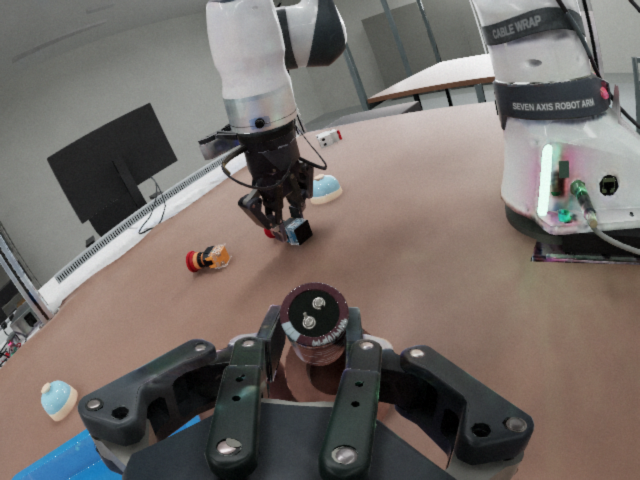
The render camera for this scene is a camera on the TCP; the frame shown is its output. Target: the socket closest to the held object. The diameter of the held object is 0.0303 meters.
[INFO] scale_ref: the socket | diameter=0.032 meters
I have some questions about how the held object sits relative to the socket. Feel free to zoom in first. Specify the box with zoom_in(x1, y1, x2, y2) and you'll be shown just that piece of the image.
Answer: zoom_in(220, 260, 390, 430)
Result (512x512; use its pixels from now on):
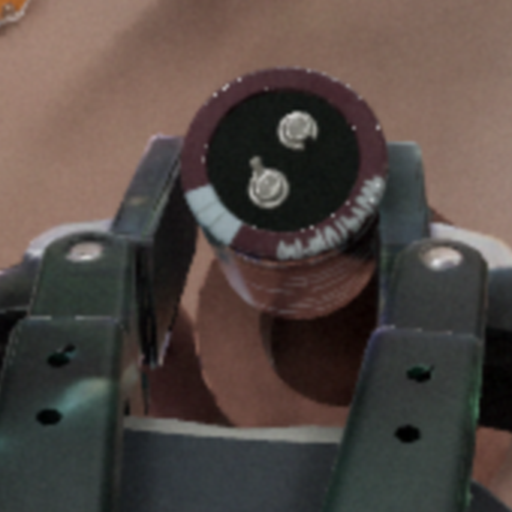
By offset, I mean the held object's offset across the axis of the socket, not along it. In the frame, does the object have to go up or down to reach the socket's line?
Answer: It has to go down in the frame.
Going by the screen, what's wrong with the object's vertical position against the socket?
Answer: It's high
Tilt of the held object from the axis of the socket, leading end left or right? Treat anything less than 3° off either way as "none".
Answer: none
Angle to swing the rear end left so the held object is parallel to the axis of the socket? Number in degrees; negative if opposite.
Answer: -1
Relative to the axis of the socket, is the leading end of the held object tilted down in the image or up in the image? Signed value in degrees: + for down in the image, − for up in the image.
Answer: 3
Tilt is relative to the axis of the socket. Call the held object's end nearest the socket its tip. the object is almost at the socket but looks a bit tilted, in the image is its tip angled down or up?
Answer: its tip is angled down.
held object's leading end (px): [299, 241]
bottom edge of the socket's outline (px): [346, 406]
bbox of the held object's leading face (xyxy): [218, 166, 380, 320]
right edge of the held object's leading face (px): [380, 240]
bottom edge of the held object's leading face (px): [298, 320]
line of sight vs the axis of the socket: 7°
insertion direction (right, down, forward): [0.04, 0.50, 0.87]
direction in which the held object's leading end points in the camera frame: [0.05, 0.55, 0.83]
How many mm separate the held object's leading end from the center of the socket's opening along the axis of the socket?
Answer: Unclear when looking along the axis: probably 1 to 21 mm. A look from the side would settle it.
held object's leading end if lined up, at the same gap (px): [345, 320]
